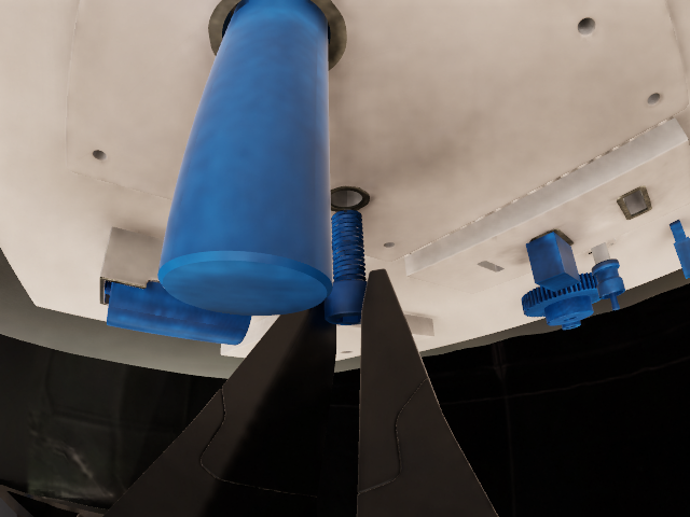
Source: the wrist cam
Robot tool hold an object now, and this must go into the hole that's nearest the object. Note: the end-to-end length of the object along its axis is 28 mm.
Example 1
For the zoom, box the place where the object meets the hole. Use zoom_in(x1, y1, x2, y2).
zoom_in(250, 150, 430, 330)
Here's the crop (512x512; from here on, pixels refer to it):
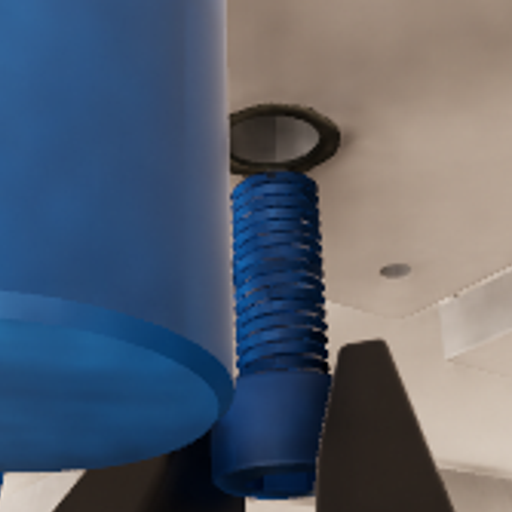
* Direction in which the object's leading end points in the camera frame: [-0.04, -0.92, 0.39]
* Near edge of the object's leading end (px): (273,167)
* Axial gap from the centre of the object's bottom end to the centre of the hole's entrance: 2.3 mm
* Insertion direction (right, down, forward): [-0.04, -0.91, 0.41]
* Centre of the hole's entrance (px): (271,143)
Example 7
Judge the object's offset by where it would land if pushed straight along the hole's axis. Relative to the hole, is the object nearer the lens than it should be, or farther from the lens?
Farther
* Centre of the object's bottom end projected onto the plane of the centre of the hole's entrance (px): (273,170)
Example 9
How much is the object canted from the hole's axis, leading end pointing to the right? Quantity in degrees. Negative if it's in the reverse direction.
0
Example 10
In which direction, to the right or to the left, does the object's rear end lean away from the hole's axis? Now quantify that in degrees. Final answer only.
0°
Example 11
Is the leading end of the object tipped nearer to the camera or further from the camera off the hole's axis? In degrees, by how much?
1° nearer
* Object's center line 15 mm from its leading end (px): (281,339)
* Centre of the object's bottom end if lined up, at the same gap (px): (272,164)
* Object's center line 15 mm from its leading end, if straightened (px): (281,338)
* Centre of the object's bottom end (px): (274,190)
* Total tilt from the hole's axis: 1°
